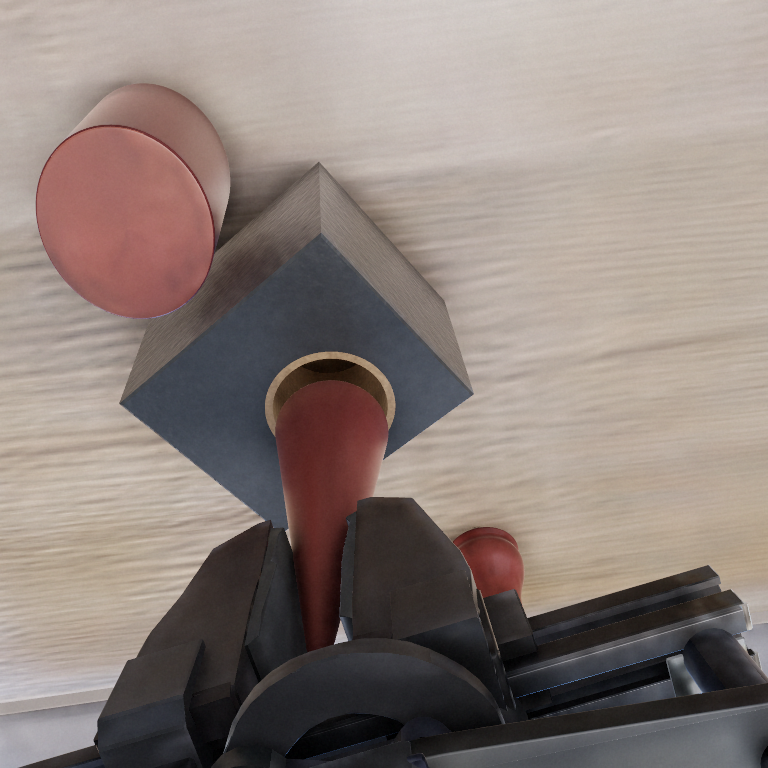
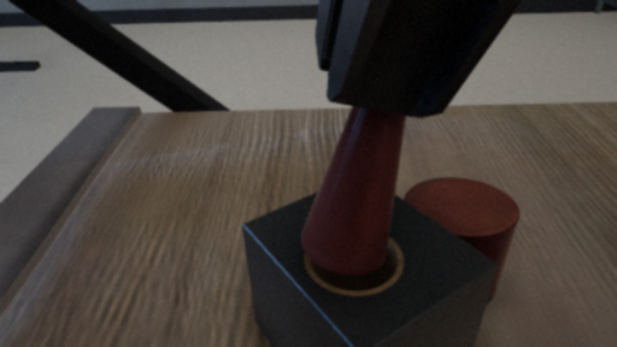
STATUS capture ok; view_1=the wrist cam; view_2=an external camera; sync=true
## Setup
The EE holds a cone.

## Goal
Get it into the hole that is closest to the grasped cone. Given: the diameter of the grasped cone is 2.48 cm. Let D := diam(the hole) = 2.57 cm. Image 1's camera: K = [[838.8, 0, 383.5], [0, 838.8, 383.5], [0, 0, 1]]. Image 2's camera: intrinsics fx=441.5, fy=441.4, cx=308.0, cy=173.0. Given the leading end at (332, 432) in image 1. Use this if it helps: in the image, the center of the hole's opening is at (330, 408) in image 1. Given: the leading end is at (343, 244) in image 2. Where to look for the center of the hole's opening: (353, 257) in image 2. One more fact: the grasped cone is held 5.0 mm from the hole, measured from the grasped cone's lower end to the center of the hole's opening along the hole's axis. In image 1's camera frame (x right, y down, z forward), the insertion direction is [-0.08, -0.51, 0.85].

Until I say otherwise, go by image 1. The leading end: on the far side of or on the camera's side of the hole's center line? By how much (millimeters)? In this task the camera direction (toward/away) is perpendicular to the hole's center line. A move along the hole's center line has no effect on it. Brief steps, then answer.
Image 1: leading end at (332, 432), hole at (330, 408)
Image 2: leading end at (343, 244), hole at (353, 257)
Let g be the gap along the axis, d the offset away from image 1's camera, and s the offset to the right in image 1
s ≈ 0.1 mm
In image 1 it looks 5.2 mm out along the axis: 0.54 g + 0.84 d = 5.2
In image 2 it looks 3.4 mm out along the axis: 0.72 g - 0.02 d - 0.7 s = 3.4
Solving: g = 4.9 mm, d = 3.0 mm
So: 3.0 mm to the far side
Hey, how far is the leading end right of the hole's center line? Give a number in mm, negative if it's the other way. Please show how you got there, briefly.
Leading end at (332, 432), hole at (330, 408)
Gap along the axis ≈ 5.0 mm
Pushed straight in, it lands at (331, 420)
Its miss has a component of 0.5 px right
Scale that way ≈ 4.46 px/mm
Offset = 0.5 / 4.46 = 0.1 mm
So: 0.1
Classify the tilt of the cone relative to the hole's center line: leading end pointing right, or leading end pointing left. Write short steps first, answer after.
Leading end at (332, 432)
50 mm back along its center line: (324, 555)
If it were straight, that would be at (338, 598)
The difference has a component of 11.7 px left
At about 6.0 px/mm, that's 11.7 / 6.0 = 2.0 mm
Its back end leans asin(2.0 / 50) = 2° that way, so its leading end points right
So: Right
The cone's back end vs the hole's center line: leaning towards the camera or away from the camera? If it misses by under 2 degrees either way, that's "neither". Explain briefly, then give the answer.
If it were straight, the cone would be seen about 34° from end-on
It's seen about 24° from end-on
Its back end leans 34 - 24 = 10° towards the camera, so its leading end points away from the camera
So: Towards
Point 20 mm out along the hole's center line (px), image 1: (332, 461)
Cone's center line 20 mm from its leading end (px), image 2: (358, 187)
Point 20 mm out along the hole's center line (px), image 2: (355, 202)
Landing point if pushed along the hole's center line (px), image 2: (343, 256)
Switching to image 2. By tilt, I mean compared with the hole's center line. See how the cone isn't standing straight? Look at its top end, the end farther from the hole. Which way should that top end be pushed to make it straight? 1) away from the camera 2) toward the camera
2
